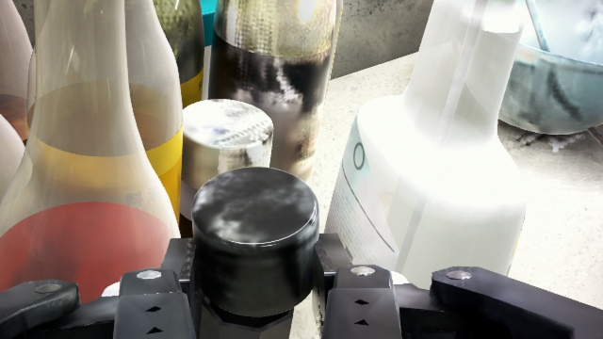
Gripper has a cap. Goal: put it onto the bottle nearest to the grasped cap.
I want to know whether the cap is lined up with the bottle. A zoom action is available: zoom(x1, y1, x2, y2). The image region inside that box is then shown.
zoom(160, 149, 350, 339)
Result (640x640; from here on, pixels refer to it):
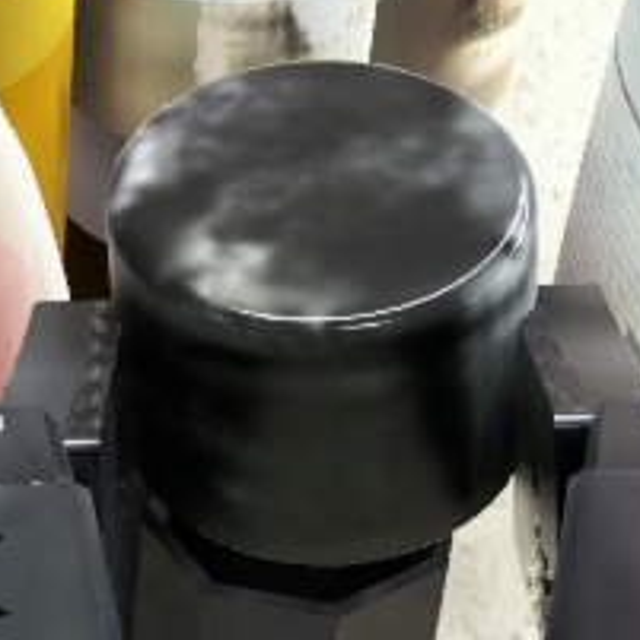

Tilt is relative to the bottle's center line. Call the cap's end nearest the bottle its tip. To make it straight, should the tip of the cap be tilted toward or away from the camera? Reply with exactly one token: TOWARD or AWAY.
TOWARD

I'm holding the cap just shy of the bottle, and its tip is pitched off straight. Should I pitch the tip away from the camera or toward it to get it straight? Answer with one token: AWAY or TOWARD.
TOWARD

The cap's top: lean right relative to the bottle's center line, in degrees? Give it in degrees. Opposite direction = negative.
-7

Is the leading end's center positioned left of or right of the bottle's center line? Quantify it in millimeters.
right, 1.4 mm

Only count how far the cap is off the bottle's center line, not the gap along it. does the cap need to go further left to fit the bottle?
yes

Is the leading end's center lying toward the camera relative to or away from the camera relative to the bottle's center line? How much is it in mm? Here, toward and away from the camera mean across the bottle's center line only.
away, 0.8 mm

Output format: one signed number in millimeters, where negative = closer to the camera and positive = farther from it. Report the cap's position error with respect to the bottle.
0.8
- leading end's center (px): [328, 410]
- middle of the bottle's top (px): [301, 490]
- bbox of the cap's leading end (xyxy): [126, 274, 531, 567]
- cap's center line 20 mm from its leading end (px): [321, 226]
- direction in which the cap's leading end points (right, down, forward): [-0.01, 0.80, 0.60]
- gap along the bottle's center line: 8.7 mm
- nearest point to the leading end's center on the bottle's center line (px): [311, 414]
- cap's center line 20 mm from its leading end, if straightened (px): [353, 220]
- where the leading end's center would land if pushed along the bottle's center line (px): [318, 486]
